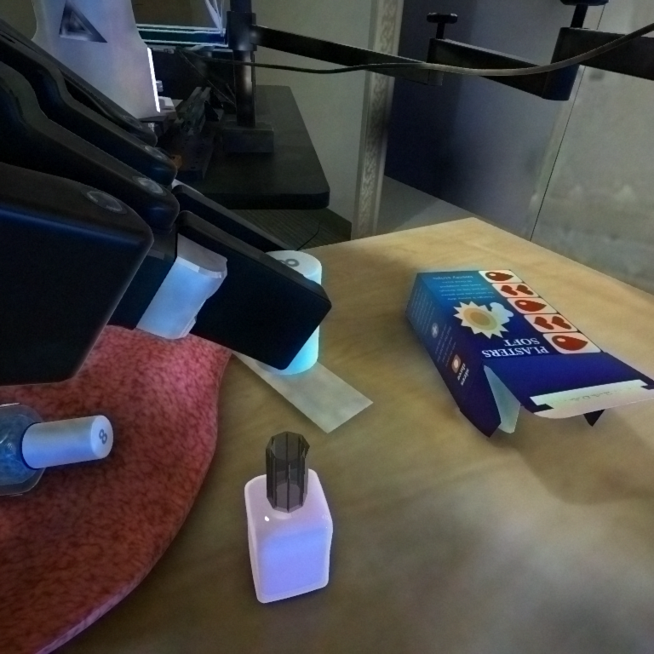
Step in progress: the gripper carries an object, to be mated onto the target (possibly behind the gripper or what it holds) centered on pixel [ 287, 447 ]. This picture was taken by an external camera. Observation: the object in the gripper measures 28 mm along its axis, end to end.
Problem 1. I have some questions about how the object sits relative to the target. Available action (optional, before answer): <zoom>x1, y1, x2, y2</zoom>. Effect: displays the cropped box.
<zoom>100, 150, 440, 490</zoom>
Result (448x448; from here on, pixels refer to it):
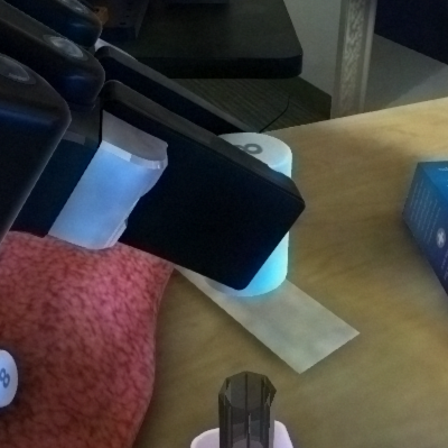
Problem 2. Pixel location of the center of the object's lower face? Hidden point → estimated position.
(244, 270)
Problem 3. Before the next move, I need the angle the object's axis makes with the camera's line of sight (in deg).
54 degrees
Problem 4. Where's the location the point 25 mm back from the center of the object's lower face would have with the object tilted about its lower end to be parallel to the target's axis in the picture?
(244, 162)
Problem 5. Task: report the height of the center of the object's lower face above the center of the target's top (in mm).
33.3 mm
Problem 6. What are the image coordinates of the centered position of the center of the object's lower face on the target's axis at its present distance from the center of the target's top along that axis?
(247, 279)
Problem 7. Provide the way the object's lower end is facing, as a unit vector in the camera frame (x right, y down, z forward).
[-0.06, 0.84, 0.54]
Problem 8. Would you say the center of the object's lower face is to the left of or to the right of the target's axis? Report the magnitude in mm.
left, 0.7 mm
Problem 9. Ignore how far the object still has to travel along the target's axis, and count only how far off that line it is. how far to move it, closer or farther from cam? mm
closer, 3.3 mm
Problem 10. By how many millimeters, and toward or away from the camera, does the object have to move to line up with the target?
3.3 mm toward the camera.
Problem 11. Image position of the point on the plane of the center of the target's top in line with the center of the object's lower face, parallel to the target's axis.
(244, 381)
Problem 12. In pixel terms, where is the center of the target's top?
(247, 392)
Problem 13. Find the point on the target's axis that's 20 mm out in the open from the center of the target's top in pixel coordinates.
(247, 328)
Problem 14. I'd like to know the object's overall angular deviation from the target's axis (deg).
1 degree
